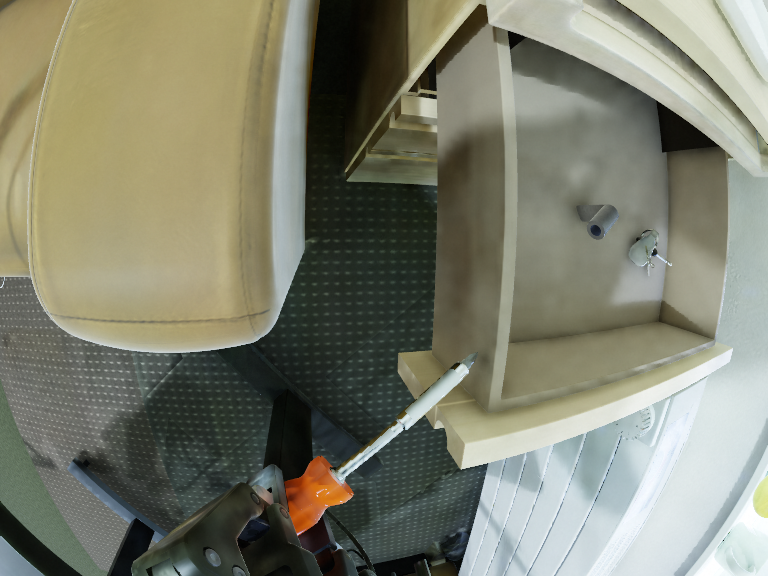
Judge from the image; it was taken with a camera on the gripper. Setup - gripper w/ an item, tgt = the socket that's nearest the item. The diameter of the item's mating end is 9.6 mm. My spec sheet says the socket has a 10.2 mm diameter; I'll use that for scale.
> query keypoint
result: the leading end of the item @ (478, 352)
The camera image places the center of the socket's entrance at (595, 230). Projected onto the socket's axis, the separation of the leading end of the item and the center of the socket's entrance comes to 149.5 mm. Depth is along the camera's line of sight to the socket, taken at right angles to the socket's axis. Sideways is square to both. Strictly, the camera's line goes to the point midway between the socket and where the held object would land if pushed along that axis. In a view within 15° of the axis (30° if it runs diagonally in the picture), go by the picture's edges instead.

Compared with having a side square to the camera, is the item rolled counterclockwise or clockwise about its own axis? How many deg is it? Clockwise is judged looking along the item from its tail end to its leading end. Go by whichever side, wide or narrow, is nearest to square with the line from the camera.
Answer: Counterclockwise, 16 degrees
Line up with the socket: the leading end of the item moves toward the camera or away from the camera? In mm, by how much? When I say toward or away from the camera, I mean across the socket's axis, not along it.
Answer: Toward, 2.0 mm
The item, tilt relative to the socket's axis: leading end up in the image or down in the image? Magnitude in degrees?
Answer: Up, 1 degree
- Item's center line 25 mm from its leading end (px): (447, 381)
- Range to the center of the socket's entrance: 29.0 cm
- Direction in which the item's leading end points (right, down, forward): [0.76, -0.57, 0.31]
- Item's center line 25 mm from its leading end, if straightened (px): (447, 380)
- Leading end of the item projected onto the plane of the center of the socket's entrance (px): (594, 231)
